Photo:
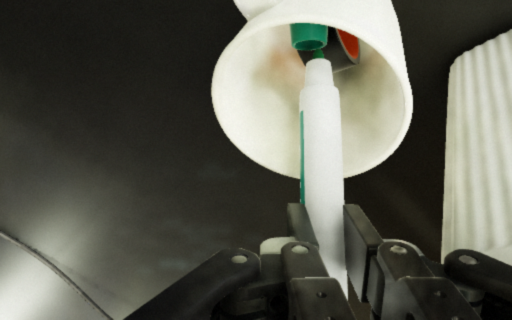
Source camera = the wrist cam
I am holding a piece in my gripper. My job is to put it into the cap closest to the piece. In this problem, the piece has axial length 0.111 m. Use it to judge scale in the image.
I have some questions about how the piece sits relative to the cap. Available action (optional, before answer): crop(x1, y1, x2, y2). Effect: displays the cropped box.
crop(250, 20, 380, 150)
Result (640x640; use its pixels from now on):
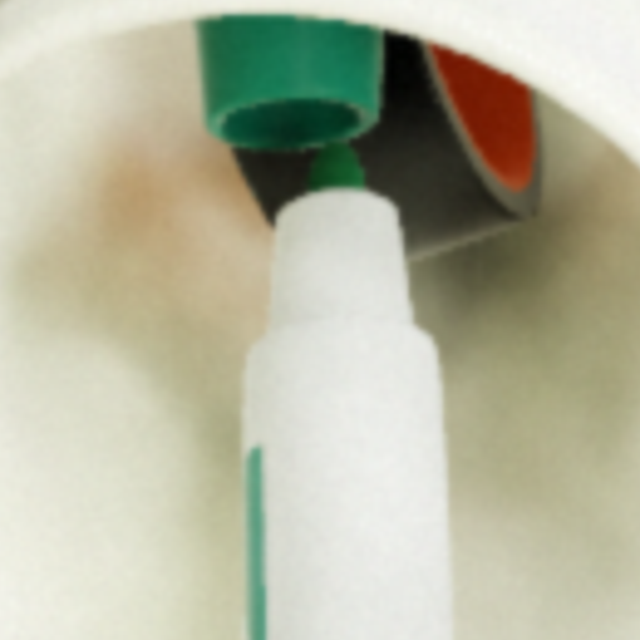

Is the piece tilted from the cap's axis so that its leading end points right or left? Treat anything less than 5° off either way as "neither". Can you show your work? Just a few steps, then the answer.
Leading end at (335, 149)
30 mm back along its center line: (343, 447)
If it were straight, that would be at (334, 467)
The difference has a component of 7.4 px right
At about 11.11 px/mm, that's 7.4 / 11.11 = 0.7 mm
Its tail end leans asin(0.7 / 30) = 1° that way, so its leading end points left
=> neither

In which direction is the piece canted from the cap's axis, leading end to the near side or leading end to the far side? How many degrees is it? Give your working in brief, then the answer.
If it were straight, the piece would be seen about 72° from end-on
It's seen about 60° from end-on
Its tail end leans 72 - 60 = 12° to the near side, so its leading end points to the far side
=> 12° to the far side

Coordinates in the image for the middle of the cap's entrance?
(291, 123)

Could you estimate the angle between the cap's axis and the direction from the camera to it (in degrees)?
71

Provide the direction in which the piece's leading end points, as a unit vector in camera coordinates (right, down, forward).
[0.02, -0.96, 0.27]

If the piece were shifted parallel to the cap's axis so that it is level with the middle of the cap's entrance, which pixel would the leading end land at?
(335, 111)

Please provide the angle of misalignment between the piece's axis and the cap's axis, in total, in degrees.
12
